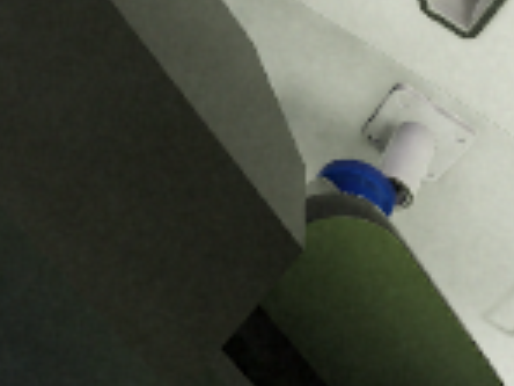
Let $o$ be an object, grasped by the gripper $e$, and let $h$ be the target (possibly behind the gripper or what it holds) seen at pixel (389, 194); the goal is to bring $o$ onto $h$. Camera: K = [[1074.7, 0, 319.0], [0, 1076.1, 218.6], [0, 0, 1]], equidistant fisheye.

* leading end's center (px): [357, 188]
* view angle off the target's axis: 50 degrees
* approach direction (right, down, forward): [0.36, -0.71, 0.60]
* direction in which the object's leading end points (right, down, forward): [0.32, -0.68, 0.66]
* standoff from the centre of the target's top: 5.7 mm
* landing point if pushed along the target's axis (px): [368, 166]

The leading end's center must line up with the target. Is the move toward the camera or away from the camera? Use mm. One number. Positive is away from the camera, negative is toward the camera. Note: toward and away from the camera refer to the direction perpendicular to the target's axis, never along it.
4.5

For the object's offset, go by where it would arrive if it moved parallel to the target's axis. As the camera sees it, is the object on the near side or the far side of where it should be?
the near side

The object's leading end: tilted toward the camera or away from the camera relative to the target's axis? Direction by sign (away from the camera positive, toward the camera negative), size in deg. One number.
4

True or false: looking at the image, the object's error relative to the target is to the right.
False

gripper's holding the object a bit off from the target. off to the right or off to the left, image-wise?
to the left
